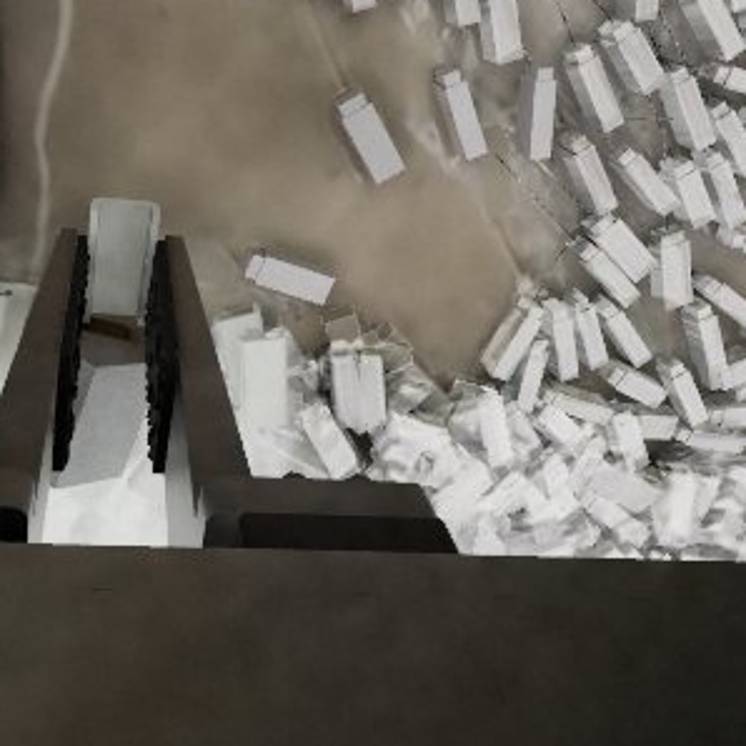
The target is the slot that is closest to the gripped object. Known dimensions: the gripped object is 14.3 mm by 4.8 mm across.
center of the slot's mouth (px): (97, 326)
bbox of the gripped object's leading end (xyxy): [82, 308, 145, 326]
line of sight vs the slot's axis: 62 degrees
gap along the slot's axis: 5 mm
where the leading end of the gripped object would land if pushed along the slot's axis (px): (108, 334)
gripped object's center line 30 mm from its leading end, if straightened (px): (154, 199)
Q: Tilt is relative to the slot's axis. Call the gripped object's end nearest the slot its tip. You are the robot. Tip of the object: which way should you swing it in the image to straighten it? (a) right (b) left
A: b
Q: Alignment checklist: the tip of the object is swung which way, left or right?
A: right
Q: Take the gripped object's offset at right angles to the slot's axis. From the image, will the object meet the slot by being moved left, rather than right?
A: Yes
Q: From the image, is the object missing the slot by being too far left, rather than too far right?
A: No
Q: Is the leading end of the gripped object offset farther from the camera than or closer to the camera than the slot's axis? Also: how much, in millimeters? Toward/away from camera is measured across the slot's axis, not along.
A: closer, 2 mm
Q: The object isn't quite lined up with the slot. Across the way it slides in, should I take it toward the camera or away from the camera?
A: away
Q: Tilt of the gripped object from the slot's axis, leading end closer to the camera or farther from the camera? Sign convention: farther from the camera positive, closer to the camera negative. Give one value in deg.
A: +17
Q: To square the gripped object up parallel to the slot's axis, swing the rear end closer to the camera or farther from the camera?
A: farther
